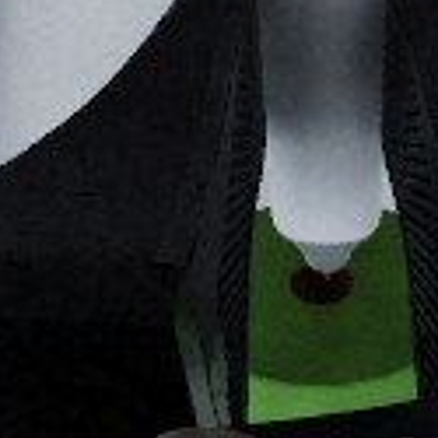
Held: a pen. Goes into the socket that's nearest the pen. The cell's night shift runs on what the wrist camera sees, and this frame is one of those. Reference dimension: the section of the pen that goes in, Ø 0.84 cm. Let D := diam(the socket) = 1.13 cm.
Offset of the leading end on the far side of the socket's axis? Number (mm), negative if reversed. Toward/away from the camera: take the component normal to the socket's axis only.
-4.1
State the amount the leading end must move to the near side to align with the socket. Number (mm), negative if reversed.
-4.1
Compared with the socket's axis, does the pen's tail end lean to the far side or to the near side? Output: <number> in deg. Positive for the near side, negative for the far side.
+16
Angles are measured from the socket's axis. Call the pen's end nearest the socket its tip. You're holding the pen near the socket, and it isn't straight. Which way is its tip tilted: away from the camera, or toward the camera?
away
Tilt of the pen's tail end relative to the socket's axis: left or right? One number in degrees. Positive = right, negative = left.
0
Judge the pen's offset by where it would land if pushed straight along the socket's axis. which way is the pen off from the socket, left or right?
right
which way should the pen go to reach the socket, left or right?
left
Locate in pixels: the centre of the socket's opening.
x=321, y=283
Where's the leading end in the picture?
x=327, y=278
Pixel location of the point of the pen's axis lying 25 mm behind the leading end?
x=326, y=194
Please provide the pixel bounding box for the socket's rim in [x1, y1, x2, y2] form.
[289, 262, 354, 304]
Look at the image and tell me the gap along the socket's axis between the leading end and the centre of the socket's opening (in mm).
5.0 mm
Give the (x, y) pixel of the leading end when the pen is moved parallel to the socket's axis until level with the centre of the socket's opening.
x=327, y=298
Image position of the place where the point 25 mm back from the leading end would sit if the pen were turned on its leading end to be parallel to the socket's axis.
x=328, y=163
